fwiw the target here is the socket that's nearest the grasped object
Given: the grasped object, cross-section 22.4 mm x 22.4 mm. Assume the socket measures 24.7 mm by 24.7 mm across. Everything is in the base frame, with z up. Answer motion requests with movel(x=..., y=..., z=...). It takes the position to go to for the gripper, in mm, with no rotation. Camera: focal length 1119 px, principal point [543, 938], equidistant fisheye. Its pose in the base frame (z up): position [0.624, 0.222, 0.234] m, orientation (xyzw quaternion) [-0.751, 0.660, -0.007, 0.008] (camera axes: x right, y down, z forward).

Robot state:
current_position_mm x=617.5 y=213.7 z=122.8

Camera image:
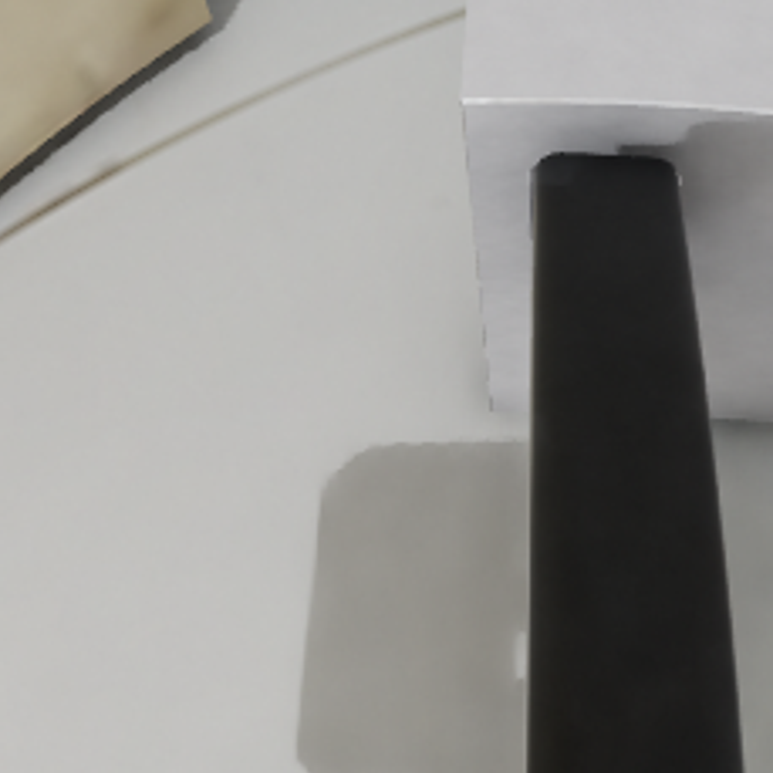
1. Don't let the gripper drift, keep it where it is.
movel(x=617.5, y=213.7, z=122.8)
